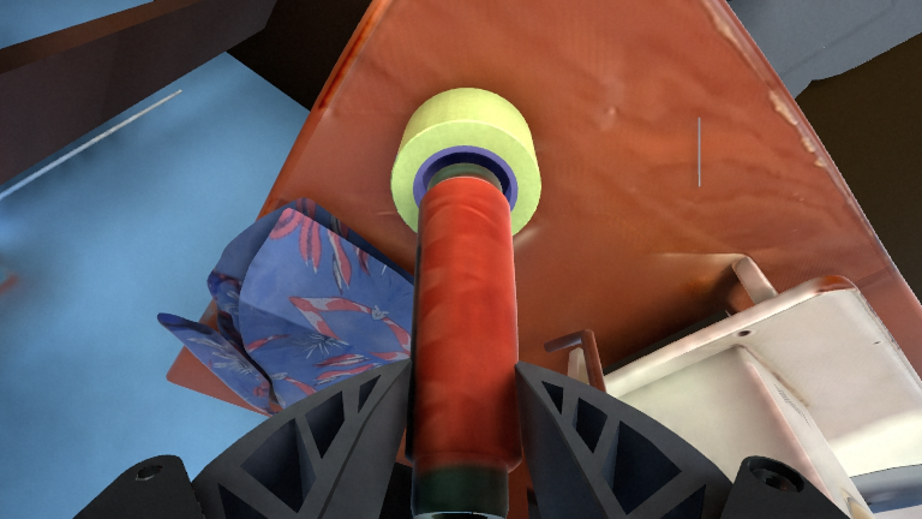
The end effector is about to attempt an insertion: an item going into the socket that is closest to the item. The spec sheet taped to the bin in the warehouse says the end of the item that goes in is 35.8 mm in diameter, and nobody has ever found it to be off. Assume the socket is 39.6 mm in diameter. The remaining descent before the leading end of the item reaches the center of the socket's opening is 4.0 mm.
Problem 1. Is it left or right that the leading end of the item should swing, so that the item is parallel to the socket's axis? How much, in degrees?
right, 1°

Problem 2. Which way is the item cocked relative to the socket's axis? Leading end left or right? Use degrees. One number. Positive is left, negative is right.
1

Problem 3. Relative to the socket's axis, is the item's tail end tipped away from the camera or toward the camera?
away

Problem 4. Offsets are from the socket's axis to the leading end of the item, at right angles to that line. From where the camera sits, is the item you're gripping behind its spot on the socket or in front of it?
In front
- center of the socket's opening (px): (465, 193)
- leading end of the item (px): (464, 194)
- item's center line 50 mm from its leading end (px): (462, 290)
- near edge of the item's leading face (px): (466, 162)
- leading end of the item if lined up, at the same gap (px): (465, 198)
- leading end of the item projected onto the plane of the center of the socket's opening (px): (464, 189)
